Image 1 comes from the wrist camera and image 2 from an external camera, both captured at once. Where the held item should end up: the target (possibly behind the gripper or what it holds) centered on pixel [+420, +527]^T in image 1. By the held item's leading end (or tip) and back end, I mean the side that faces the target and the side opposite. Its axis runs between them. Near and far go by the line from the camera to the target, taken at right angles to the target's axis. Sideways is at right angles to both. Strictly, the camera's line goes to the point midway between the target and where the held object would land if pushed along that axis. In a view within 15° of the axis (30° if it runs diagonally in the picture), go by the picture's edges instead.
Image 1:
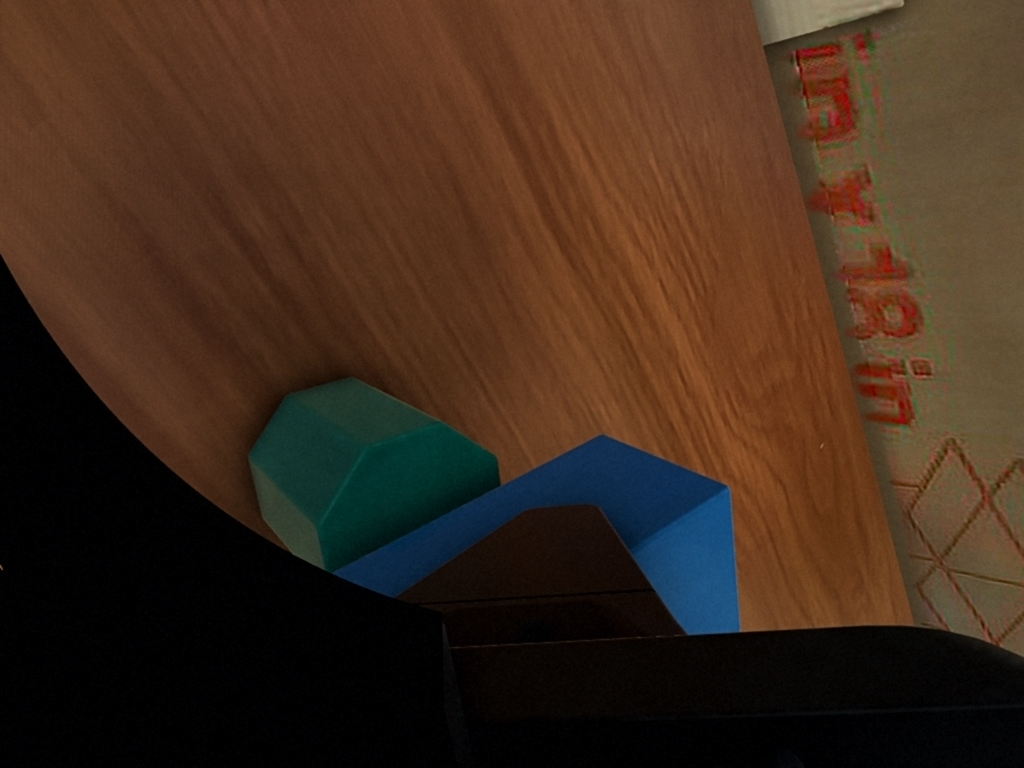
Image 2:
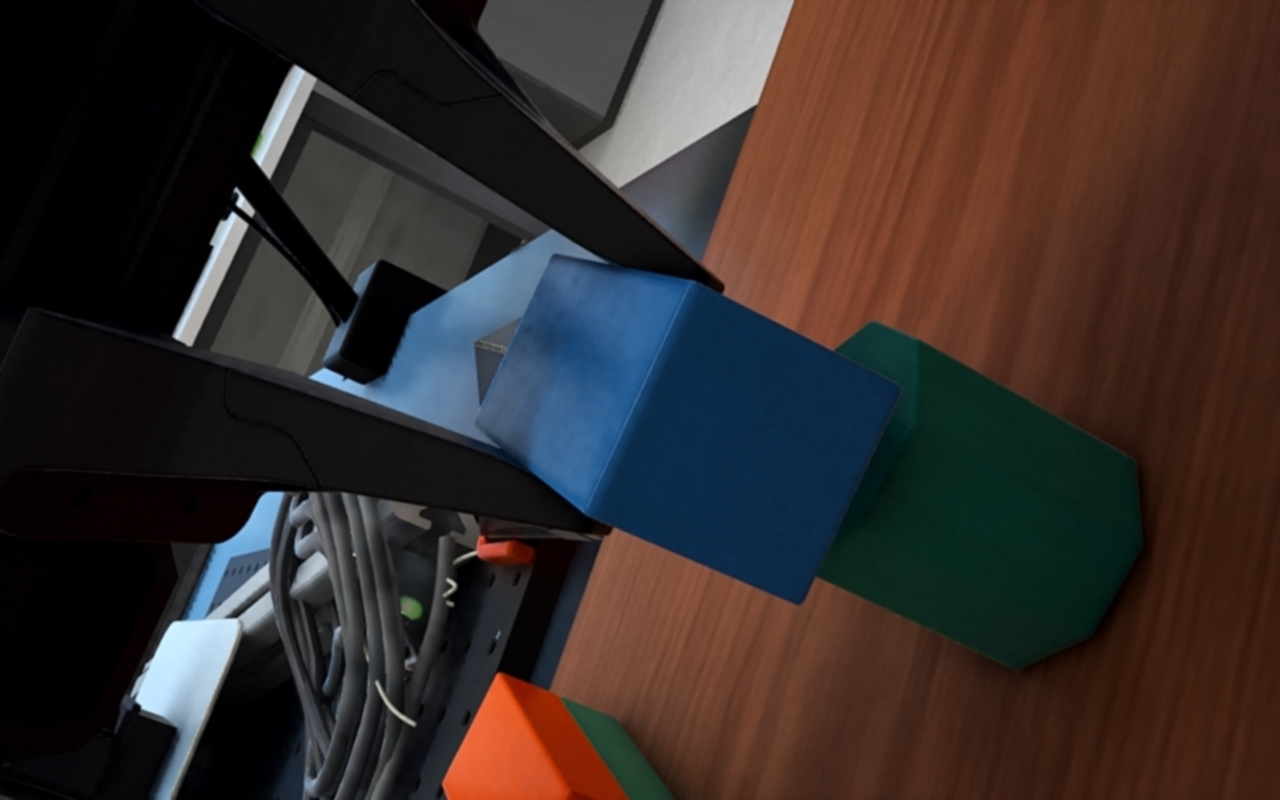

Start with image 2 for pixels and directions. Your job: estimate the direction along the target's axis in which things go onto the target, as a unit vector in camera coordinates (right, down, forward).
[0.84, 0.42, 0.35]
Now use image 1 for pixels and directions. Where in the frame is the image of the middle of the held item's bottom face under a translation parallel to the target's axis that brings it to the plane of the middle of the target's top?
(446, 547)
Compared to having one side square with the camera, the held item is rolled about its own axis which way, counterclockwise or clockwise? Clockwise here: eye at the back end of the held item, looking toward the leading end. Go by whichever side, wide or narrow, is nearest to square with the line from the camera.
Clockwise
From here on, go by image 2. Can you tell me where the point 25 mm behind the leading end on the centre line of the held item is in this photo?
(594, 376)
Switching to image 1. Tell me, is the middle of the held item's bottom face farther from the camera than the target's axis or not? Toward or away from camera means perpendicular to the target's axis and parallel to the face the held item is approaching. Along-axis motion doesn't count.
Yes
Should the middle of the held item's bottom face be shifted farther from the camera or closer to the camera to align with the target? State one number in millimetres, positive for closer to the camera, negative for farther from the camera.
7.3
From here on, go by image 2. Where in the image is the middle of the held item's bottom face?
(755, 451)
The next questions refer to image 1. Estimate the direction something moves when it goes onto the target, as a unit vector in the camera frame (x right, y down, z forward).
[-0.56, -0.20, 0.80]
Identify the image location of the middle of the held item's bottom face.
(480, 573)
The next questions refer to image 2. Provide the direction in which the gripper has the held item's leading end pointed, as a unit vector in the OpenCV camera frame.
[0.85, 0.40, 0.35]
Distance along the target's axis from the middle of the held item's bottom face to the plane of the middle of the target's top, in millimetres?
11.5 mm
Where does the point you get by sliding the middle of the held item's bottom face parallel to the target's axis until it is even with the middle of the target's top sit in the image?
(823, 485)
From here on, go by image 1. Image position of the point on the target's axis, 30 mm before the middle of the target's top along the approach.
(519, 602)
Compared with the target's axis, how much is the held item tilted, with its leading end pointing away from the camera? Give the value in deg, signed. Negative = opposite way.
-1.1
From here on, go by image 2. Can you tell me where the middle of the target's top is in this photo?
(832, 440)
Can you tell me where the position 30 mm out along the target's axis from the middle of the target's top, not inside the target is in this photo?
(650, 347)
